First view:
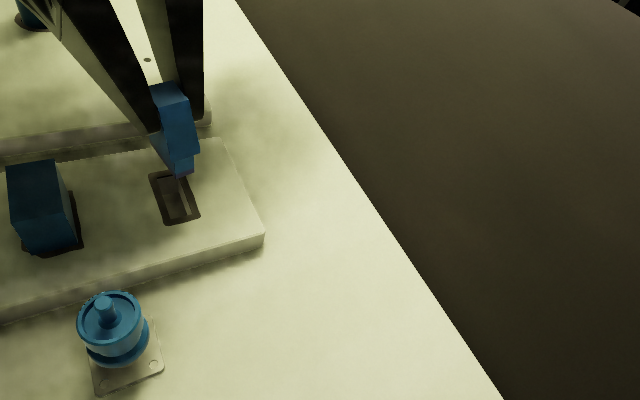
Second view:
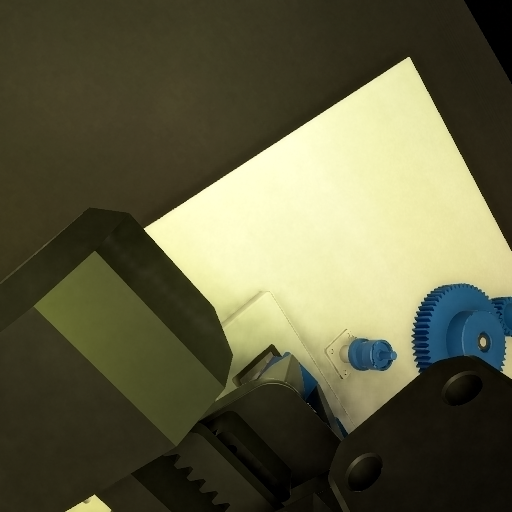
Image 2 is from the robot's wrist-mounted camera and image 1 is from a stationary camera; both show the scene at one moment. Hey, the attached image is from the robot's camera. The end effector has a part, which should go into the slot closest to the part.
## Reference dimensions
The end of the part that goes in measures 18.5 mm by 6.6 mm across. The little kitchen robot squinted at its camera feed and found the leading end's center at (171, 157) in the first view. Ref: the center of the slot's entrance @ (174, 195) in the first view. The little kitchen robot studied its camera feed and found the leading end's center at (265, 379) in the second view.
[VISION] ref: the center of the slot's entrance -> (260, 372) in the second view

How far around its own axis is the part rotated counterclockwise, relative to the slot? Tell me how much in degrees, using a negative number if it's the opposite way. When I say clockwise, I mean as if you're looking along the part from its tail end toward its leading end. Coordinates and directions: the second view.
11.5
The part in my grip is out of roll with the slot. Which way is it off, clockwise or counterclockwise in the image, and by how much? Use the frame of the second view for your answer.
Counterclockwise, by 11.5°.
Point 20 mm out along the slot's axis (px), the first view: (170, 154)
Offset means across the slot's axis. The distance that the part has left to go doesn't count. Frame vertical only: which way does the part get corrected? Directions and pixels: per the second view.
Toward the top
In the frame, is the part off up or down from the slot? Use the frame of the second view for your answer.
down
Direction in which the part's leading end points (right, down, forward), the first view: [-0.21, 0.62, 0.76]
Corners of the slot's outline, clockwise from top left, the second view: (239, 379), (271, 350), (280, 364), (248, 394)
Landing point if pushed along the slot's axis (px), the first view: (174, 182)
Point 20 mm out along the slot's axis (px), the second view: (286, 374)
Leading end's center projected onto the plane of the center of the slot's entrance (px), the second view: (249, 377)
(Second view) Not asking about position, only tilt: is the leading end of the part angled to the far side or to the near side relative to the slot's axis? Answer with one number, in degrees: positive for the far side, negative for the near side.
-0.2
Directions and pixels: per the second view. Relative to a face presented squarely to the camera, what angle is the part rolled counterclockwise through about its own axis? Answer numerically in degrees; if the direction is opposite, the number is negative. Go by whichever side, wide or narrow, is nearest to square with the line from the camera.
-33.2
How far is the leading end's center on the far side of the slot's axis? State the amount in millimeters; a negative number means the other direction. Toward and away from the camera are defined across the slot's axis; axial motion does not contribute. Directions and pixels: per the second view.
-5.0
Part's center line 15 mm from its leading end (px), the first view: (168, 122)
